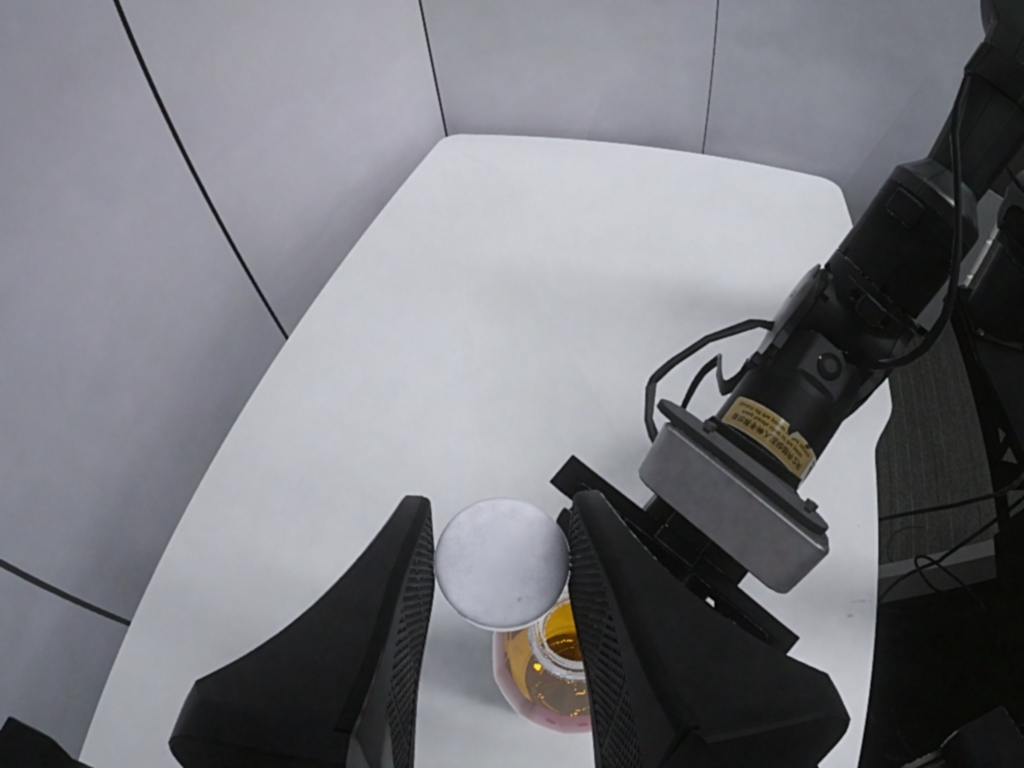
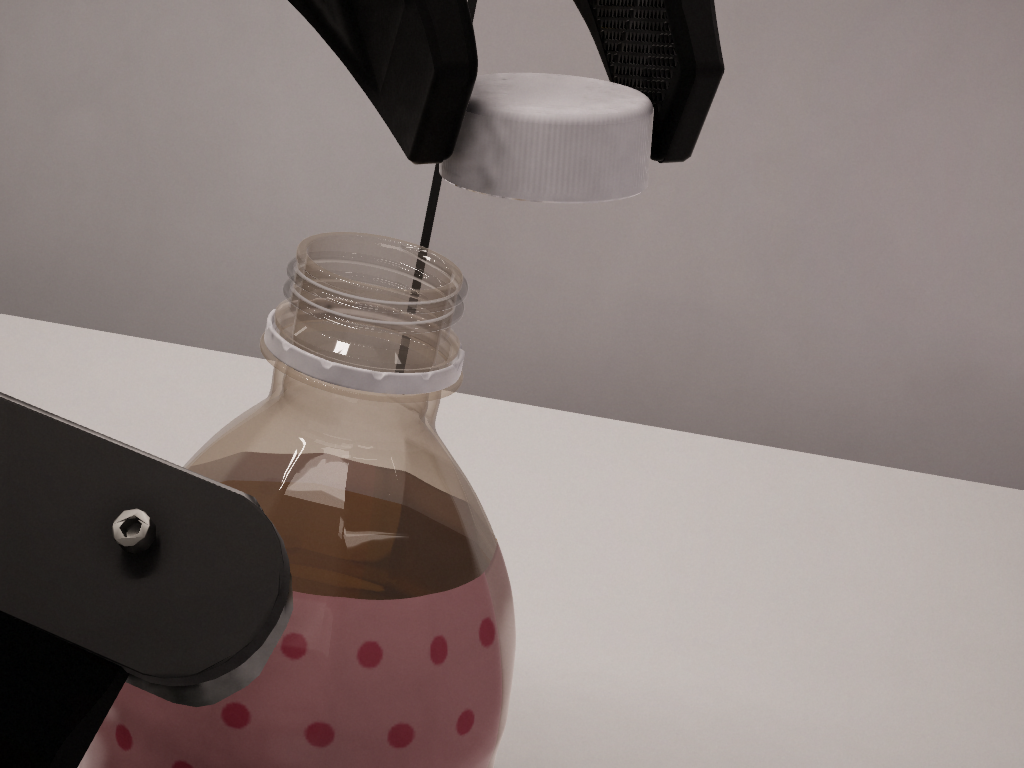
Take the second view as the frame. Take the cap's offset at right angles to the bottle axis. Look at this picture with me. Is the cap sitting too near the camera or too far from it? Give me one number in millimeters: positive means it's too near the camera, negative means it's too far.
+3.0 mm

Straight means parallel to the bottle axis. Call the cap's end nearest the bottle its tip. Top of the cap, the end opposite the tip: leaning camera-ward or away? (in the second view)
Away

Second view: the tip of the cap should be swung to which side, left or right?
left

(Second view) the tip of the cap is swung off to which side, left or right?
right

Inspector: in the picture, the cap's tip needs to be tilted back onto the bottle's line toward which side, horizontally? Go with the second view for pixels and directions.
Left

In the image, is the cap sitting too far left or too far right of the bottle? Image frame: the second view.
Right
